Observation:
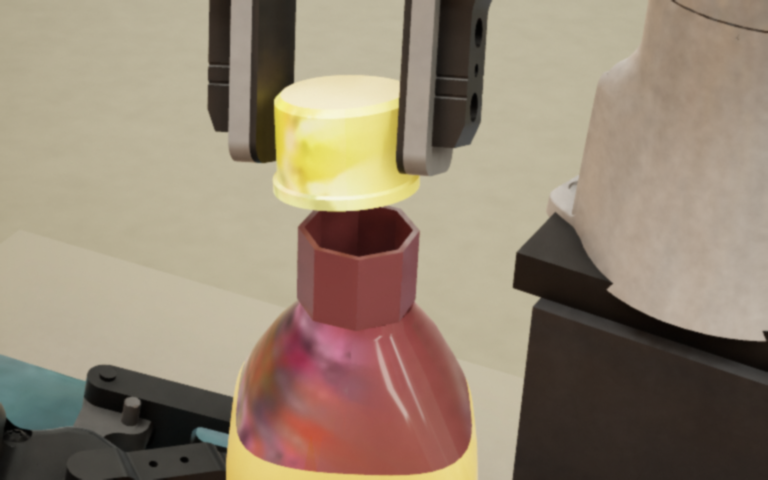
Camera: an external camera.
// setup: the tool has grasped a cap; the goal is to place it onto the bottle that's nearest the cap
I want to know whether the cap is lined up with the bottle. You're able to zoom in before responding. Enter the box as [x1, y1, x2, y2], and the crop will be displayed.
[170, 0, 480, 310]
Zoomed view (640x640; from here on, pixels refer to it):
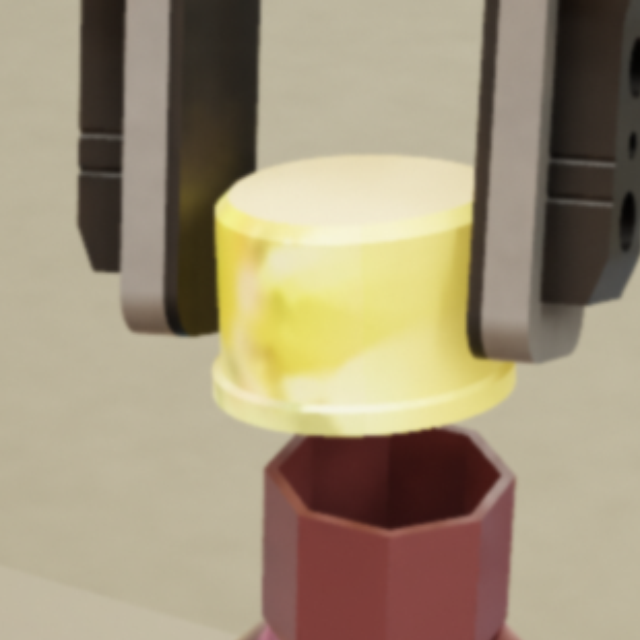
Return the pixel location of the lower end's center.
(364, 387)
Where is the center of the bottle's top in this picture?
(389, 470)
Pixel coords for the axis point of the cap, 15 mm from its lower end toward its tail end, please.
(359, 256)
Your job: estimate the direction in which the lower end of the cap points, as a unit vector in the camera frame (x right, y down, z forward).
[0.03, 0.92, 0.38]
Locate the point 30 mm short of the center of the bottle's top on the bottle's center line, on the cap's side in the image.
(400, 226)
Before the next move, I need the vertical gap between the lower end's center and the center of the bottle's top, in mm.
10
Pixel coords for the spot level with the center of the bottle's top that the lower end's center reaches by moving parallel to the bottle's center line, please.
(361, 465)
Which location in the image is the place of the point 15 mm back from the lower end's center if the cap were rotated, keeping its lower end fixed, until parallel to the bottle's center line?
(369, 264)
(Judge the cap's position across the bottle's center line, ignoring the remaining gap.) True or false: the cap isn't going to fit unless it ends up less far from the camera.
True
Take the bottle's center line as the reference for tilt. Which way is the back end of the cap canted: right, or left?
It's canted left.
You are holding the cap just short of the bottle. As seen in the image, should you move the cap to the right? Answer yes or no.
Yes
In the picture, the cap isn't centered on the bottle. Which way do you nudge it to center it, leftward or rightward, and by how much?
Rightward, 3 mm
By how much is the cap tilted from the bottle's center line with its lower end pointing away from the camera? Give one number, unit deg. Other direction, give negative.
-9
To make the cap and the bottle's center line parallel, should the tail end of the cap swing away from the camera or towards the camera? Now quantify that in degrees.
9° towards
